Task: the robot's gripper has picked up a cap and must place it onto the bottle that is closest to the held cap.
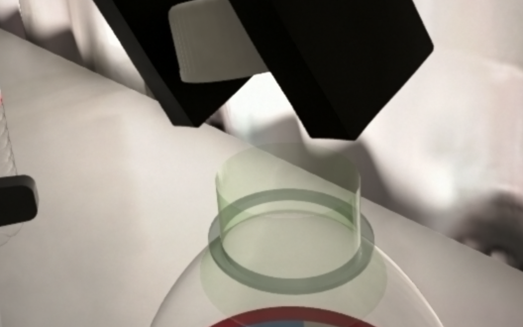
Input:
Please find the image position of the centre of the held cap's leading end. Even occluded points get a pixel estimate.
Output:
(269, 59)

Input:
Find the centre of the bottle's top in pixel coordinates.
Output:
(289, 231)

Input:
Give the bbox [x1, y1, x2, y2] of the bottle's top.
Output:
[207, 187, 373, 287]

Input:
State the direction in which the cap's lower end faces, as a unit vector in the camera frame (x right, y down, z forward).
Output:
[0.23, 0.97, 0.11]

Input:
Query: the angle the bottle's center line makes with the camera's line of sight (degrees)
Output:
53.8°

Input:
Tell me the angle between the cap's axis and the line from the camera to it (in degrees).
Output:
82.9°

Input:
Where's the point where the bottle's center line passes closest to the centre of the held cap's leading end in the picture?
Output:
(281, 55)

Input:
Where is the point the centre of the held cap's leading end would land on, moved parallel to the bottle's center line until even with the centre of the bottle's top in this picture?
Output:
(277, 236)

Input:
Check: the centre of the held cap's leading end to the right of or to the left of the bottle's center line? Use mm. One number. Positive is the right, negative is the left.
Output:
-2

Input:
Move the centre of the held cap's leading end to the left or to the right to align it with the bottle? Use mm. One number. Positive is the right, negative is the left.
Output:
2

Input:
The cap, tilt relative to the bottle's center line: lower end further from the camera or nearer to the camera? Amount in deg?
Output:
nearer, 13.5°

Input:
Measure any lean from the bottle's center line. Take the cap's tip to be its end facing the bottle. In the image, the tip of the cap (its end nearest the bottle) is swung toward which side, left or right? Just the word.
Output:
right

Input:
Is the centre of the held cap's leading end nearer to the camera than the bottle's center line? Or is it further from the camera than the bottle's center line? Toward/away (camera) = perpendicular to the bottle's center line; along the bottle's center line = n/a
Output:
nearer

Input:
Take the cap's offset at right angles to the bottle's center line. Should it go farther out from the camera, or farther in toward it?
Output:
Farther out from the camera, 1 mm.
